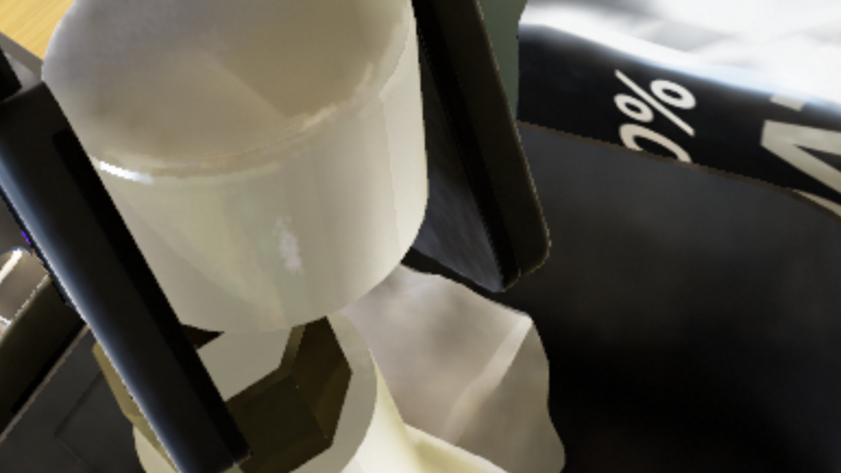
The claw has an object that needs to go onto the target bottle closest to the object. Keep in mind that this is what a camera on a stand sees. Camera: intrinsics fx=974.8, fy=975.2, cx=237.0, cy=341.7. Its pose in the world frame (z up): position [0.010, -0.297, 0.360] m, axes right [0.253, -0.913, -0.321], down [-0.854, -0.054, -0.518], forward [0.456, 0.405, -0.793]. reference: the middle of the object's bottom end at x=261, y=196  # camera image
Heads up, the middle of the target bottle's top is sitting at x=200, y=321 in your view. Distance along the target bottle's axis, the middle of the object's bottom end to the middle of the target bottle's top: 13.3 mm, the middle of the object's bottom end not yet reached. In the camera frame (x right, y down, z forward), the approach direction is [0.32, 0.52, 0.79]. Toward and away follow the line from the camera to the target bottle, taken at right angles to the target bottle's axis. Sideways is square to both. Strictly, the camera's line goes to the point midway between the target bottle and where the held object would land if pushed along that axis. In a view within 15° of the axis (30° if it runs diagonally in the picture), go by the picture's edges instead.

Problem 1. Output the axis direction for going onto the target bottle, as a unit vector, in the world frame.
[0.00, 0.00, -1.00]
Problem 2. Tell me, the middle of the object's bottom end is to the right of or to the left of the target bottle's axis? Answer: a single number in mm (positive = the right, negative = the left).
+11.5
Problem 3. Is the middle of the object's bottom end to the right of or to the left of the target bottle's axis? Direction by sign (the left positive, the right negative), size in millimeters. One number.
-11.5
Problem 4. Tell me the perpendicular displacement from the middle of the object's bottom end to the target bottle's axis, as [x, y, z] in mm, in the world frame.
[-6.1, 9.8, 0.0]
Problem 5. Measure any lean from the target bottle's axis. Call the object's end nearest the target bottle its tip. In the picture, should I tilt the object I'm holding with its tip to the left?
No
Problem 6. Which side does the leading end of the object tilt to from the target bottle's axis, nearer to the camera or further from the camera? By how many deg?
Further, 3°
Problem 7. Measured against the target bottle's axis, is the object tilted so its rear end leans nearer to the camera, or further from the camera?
Nearer
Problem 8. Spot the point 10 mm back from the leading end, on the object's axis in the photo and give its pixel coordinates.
x=242, y=120
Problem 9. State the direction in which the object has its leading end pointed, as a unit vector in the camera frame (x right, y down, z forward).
[0.19, 0.53, 0.82]
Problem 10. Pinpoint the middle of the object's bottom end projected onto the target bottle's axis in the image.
x=151, y=246
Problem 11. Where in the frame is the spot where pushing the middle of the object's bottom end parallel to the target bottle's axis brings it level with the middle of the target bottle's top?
x=300, y=276
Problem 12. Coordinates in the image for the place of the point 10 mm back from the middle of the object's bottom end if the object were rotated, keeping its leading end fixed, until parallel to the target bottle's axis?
x=227, y=122
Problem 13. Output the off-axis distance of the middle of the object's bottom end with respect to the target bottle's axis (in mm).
11.6 mm
